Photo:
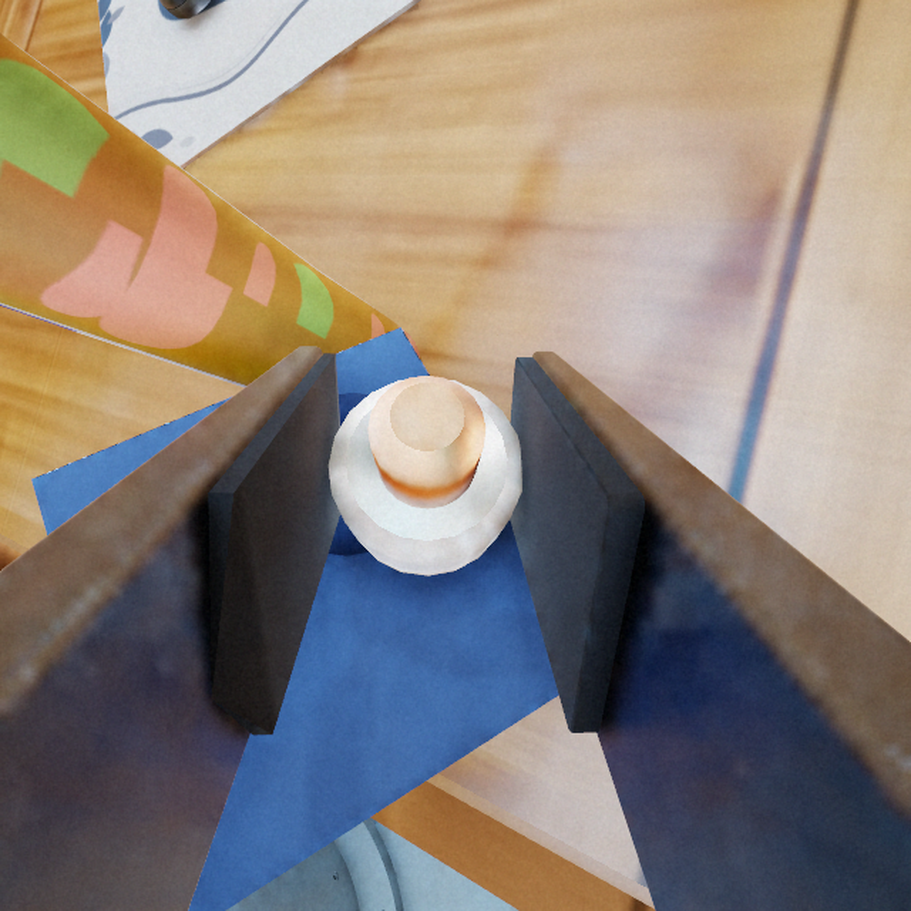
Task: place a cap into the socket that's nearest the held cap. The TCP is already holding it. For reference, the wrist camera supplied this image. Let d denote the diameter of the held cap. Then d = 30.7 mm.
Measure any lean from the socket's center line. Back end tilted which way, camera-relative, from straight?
Toward the camera.

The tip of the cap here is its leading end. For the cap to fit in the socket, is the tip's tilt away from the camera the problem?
Yes

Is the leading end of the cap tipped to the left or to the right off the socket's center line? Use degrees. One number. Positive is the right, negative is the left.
1

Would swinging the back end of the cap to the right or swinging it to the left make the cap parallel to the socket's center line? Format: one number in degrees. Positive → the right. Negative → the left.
1

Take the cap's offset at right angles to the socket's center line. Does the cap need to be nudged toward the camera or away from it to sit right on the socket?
Away from it

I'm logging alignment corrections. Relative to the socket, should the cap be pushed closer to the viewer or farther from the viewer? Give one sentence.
It should be pushed farther from the viewer.

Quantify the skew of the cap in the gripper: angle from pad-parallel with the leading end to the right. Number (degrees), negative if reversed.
0
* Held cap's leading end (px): (427, 492)
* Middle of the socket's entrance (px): (350, 469)
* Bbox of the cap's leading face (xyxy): [345, 417, 508, 575]
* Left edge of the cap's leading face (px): (345, 508)
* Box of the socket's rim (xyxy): [261, 393, 435, 554]
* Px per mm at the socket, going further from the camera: 4.4
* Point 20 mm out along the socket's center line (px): (335, 430)
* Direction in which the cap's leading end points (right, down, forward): [-0.05, 0.33, 0.94]
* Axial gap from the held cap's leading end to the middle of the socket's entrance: 10.1 mm
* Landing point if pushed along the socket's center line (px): (426, 507)
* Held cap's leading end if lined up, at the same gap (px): (343, 451)
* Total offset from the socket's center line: 18.2 mm
